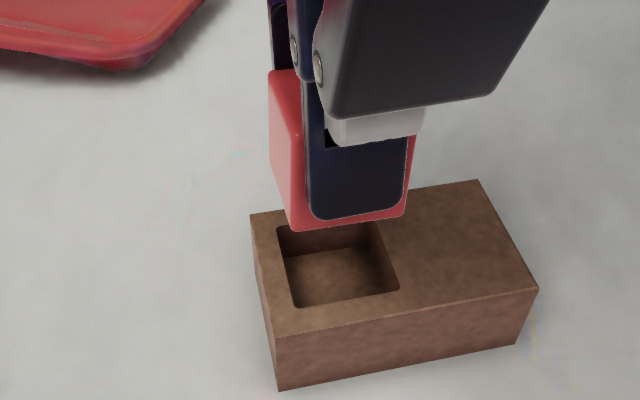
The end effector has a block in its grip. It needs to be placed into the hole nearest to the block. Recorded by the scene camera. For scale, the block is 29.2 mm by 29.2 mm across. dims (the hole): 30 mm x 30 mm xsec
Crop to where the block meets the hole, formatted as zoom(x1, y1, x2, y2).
zoom(250, 80, 490, 320)
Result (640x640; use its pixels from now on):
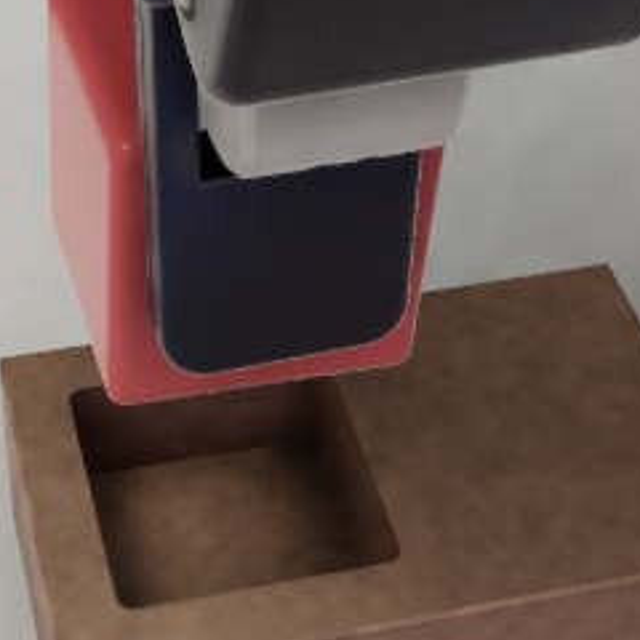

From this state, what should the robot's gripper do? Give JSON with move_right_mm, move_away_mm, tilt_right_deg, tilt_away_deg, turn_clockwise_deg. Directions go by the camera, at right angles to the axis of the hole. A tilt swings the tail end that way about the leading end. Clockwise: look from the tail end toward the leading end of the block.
{"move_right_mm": 1.5, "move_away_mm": -3.3, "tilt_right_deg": -1, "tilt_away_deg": -5, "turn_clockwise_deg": 2}

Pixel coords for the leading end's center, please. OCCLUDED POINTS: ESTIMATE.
[222, 291]

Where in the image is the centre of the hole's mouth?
[228, 472]

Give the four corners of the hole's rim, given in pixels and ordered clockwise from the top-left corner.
[66, 391], [324, 350], [405, 559], [119, 612]

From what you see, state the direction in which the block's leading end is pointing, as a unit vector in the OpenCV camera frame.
[-0.04, 0.75, 0.66]

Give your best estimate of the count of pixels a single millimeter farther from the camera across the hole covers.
7.3

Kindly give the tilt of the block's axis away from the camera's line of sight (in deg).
49.9°

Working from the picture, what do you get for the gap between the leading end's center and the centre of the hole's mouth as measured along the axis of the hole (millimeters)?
24 mm

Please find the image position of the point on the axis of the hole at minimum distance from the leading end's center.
[237, 316]

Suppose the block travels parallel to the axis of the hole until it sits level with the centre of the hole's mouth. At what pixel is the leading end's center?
[215, 447]
